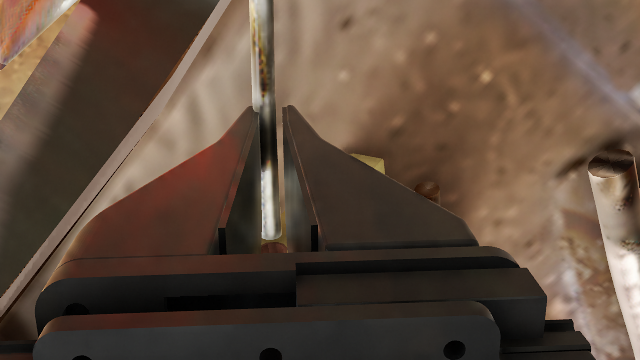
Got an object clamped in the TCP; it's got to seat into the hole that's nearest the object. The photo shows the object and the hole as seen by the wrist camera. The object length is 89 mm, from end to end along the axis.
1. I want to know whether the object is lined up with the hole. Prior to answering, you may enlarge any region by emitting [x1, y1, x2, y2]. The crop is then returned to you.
[160, 130, 310, 280]
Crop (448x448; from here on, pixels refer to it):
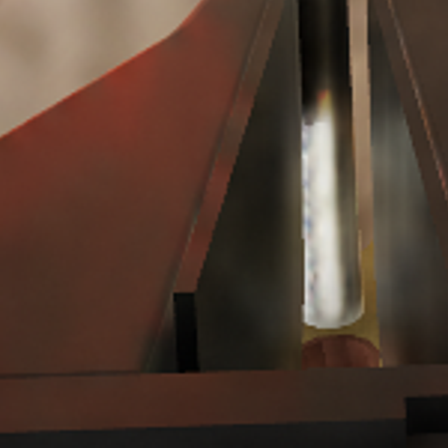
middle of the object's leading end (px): (329, 309)
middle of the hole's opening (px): (332, 361)
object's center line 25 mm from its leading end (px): (318, 35)
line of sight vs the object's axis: 57°
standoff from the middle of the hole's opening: 1.4 mm
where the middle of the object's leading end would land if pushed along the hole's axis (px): (332, 323)
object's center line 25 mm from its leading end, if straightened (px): (273, 47)
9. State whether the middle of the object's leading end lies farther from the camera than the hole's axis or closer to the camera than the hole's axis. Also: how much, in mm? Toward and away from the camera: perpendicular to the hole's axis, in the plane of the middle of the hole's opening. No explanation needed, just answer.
farther, 5.1 mm
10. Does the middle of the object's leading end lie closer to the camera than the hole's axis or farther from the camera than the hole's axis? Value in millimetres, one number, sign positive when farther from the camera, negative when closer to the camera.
+5.1
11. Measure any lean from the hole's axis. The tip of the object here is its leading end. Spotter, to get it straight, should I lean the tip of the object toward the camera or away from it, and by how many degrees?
Away from the camera, 2°
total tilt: 8°
